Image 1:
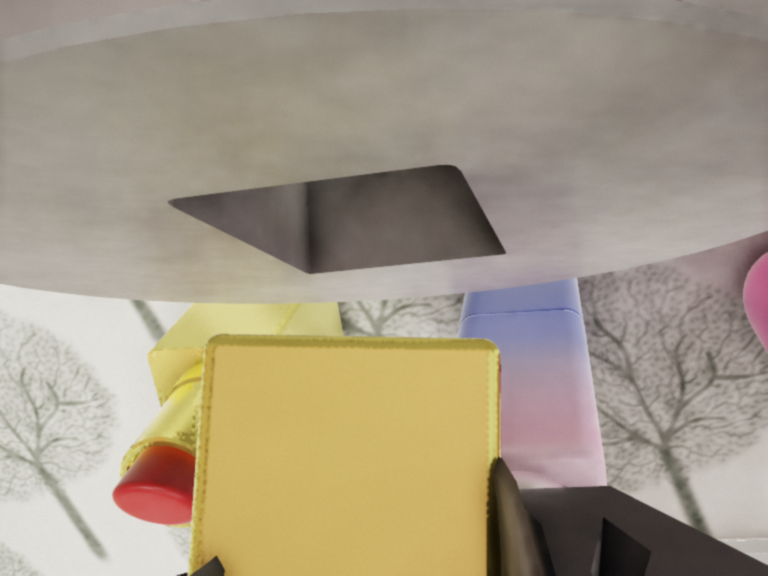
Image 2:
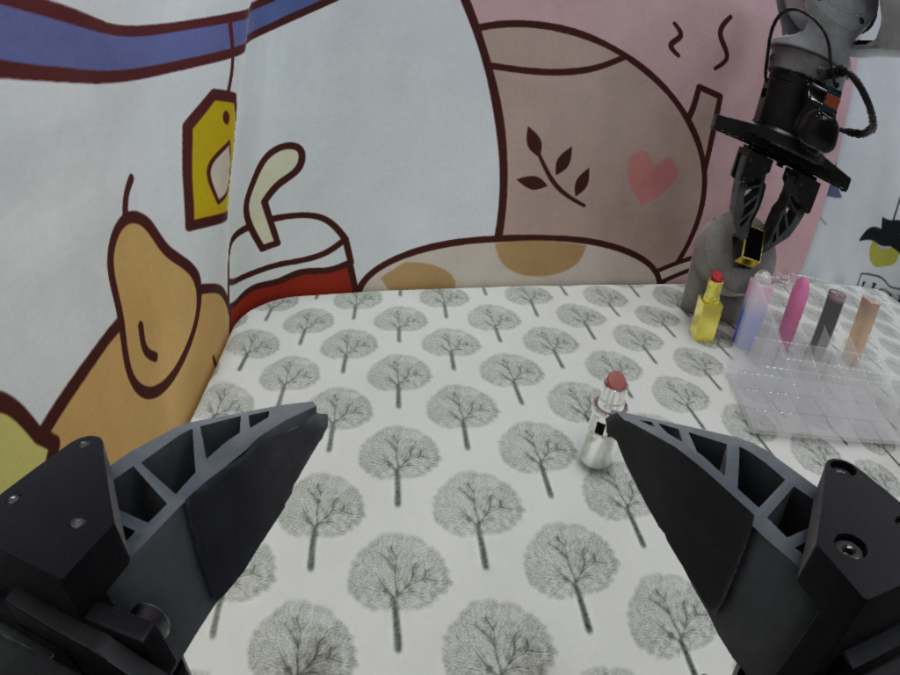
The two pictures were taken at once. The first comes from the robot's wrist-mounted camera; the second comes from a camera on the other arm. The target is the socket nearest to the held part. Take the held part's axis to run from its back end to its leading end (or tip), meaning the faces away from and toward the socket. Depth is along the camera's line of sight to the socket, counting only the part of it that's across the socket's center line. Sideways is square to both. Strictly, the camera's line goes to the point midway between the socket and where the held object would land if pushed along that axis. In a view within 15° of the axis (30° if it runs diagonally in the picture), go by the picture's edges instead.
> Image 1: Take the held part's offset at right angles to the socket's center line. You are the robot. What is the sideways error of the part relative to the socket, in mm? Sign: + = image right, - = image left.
-0.7 mm
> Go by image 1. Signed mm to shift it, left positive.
-0.7 mm
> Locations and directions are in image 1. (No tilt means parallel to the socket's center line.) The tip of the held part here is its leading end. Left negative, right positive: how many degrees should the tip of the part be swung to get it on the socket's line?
-5°
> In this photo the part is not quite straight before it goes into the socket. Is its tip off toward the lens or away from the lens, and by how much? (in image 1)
Away from the lens, 3°
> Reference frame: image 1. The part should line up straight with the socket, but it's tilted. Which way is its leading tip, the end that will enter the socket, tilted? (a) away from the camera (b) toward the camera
a
